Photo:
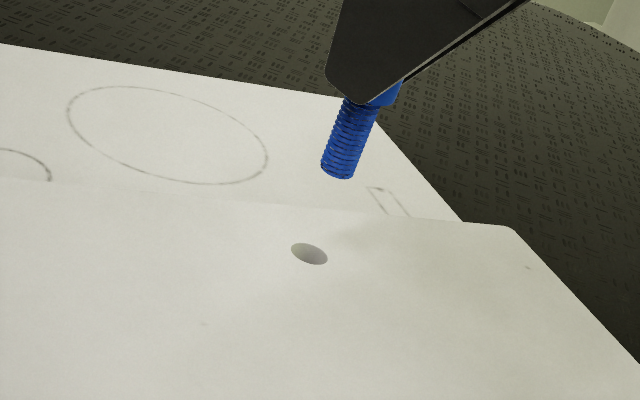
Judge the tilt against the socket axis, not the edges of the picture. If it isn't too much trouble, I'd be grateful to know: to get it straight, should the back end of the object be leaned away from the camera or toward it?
Away
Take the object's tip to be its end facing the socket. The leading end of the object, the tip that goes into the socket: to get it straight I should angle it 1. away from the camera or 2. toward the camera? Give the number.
2
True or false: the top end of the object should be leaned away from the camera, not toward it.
True
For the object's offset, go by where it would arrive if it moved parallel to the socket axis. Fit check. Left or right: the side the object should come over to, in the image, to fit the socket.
Right
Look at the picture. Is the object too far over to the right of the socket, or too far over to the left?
left
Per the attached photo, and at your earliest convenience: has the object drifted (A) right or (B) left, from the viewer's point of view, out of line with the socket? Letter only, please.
B
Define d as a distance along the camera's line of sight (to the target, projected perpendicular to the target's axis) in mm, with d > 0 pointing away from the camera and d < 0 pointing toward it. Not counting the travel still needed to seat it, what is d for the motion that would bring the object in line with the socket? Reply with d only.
-1.4
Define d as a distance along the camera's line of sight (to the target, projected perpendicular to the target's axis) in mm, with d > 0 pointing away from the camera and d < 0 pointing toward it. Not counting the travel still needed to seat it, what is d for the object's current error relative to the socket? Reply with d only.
1.4
